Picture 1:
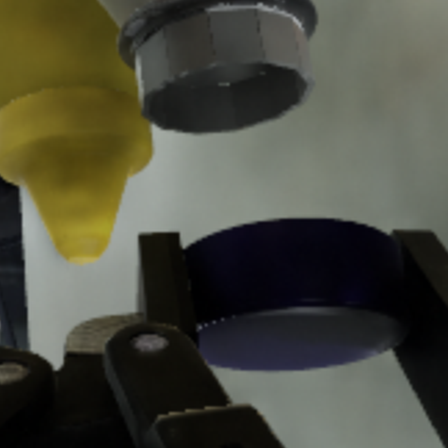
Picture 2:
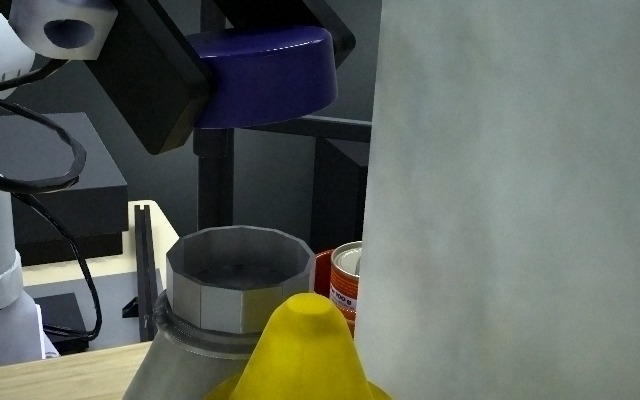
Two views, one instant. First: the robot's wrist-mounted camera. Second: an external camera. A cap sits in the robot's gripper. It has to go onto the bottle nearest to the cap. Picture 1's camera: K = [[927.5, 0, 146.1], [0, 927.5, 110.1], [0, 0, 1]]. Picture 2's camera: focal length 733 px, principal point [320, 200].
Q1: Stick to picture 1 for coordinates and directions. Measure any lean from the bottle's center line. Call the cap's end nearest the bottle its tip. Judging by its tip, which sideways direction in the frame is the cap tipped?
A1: Right

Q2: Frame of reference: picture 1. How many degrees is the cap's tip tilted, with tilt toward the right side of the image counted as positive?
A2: 4°

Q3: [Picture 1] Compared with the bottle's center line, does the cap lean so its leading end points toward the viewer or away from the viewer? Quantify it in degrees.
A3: Away, 7 degrees

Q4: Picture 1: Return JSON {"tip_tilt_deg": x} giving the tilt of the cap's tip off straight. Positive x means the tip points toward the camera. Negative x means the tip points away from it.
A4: {"tip_tilt_deg": -7}

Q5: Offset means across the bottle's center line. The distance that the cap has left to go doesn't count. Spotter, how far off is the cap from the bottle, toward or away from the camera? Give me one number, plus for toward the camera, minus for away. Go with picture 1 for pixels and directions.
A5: +2.7 mm

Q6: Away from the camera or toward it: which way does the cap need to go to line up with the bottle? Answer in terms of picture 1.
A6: away

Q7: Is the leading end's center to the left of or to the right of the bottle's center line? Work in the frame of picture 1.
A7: Right

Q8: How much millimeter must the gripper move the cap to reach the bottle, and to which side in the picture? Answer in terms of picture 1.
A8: 5.3 mm to the left
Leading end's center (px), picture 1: [284, 263]
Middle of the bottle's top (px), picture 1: [227, 100]
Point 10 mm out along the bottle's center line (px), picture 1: [235, 147]
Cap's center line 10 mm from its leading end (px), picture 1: [290, 318]
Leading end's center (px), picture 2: [248, 103]
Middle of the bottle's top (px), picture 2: [242, 254]
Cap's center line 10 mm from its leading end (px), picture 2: [242, 58]
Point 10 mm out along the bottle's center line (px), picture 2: [242, 214]
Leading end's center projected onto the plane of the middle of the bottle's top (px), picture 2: [244, 243]
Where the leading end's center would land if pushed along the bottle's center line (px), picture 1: [253, 89]

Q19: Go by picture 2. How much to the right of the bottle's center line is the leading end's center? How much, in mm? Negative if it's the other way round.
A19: 0.5

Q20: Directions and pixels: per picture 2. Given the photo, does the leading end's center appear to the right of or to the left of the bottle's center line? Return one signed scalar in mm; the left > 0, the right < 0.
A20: -0.5
